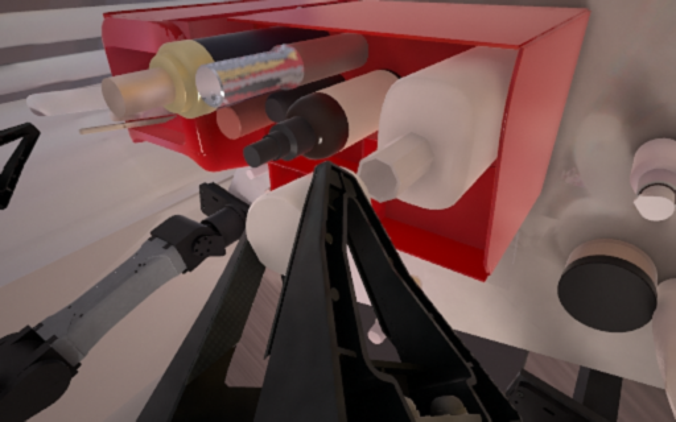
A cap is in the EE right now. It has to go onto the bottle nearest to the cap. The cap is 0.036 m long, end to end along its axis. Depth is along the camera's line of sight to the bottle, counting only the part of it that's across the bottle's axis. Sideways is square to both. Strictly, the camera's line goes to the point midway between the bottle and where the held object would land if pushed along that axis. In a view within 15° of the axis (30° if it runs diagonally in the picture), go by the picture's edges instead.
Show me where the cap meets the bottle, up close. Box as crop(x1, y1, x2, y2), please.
crop(230, 60, 470, 300)
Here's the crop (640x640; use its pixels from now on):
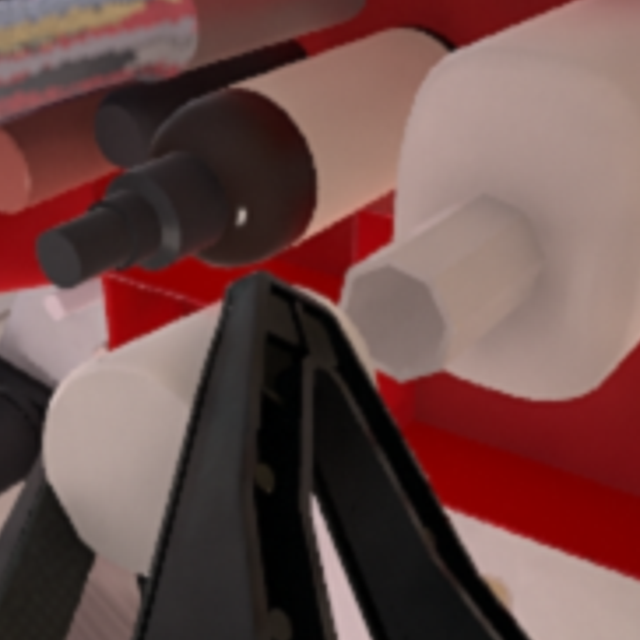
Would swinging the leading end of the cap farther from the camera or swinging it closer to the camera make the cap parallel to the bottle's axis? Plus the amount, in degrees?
13° closer
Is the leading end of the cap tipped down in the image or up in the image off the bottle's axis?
down
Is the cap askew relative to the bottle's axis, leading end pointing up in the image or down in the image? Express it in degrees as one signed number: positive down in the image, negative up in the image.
+2
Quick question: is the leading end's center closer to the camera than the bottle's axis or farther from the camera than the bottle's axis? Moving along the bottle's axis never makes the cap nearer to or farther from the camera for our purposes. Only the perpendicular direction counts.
closer
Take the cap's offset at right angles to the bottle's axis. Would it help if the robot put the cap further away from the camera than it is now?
Yes
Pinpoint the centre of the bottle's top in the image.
(393, 319)
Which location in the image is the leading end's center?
(286, 379)
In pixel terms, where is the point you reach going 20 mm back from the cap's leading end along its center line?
(208, 426)
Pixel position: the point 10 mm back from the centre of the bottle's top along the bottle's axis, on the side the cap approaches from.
(359, 344)
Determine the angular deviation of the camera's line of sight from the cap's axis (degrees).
32
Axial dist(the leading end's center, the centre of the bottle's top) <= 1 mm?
no
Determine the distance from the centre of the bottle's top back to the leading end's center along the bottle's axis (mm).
28
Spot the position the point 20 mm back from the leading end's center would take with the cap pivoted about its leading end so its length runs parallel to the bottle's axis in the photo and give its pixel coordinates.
(190, 447)
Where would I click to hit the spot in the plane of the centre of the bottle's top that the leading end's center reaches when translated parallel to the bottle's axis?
(393, 303)
